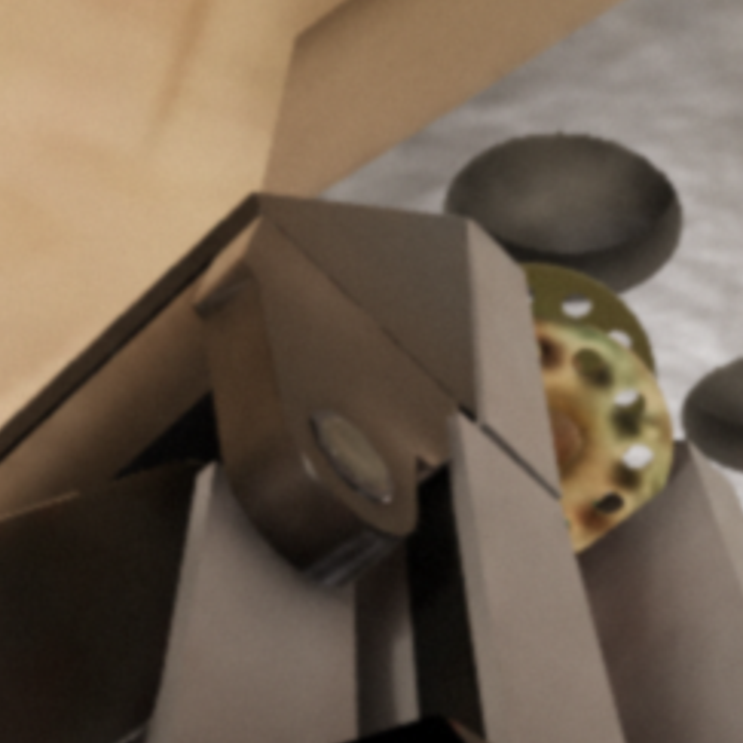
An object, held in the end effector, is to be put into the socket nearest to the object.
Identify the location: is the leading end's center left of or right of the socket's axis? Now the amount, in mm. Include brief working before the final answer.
Leading end at (534, 376), socket at (561, 222)
Gap along the axis ≈ 18.1 mm
Pushed straight in, it lands at (540, 221)
Its miss has a component of 22.0 px left
Scale that way ≈ 10.83 px/mm
Offset = 22.0 / 10.83 = 2.0 mm
So: Left, 2.0 mm
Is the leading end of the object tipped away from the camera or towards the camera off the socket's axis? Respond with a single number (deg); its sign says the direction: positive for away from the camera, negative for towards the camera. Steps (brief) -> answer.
If it were straight, the object would be seen about 52° from end-on
It's seen about 27° from end-on
Its tail end leans 52 - 27 = 25° towards the camera, so its leading end points away from the camera
So: +25
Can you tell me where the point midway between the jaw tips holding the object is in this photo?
(481, 468)
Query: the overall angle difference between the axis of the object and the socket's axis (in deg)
25°
